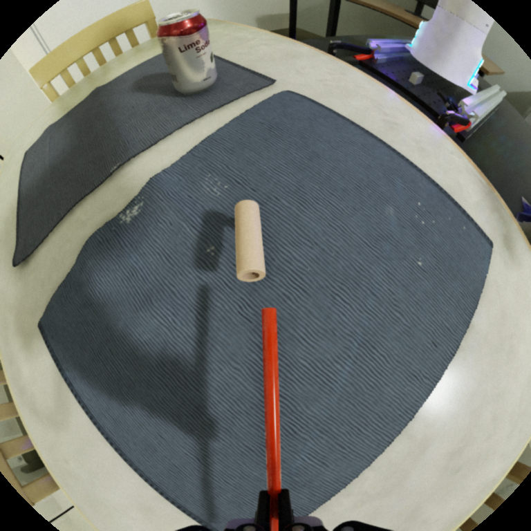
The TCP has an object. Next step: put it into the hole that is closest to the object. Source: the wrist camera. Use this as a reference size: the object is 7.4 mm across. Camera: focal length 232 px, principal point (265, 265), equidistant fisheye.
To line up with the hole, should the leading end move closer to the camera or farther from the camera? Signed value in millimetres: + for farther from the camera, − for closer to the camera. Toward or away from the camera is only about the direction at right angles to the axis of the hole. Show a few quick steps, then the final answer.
Leading end at (268, 308), hole at (251, 276)
Gap along the axis ≈ 21.8 mm
Pushed straight in, it lands at (264, 269)
Its miss has a component of 5.3 px closer to the camera
Scale that way ≈ 0.79 px/mm
Offset = 5.3 / 0.79 = 6.7 mm
Final answer: 6.7
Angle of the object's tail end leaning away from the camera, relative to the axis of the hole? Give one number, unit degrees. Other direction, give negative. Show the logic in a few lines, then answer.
If it were straight, the object would be seen about 74° from end-on
It's seen about 82° from end-on
Its tail end leans 82 - 74 = 8° farther from the camera, so its leading end points closer to the camera
Final answer: 8
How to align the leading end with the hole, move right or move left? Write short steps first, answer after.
Leading end at (268, 308), hole at (251, 276)
Gap along the axis ≈ 21.8 mm
Pushed straight in, it lands at (264, 269)
Its miss has a component of 14.2 px right
Scale that way ≈ 1.82 px/mm
Offset = 14.2 / 1.82 = 7.8 mm
Final answer: Left
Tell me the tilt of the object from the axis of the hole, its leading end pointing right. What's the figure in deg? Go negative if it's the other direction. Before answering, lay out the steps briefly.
Leading end at (268, 308)
50 mm back along its center line: (271, 407)
If it were straight, that would be at (279, 410)
The difference has a component of 6.6 px left
At about 2.12 px/mm, that's 6.6 / 2.12 = 3.1 mm
Its tail end leans asin(3.1 / 50) = 4° that way, so its leading end points right
Final answer: 4
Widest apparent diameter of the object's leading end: 15 px
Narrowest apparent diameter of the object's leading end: 2 px
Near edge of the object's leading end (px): (269, 307)
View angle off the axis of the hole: 65°
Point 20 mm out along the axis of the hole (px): (253, 310)
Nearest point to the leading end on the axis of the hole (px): (254, 313)
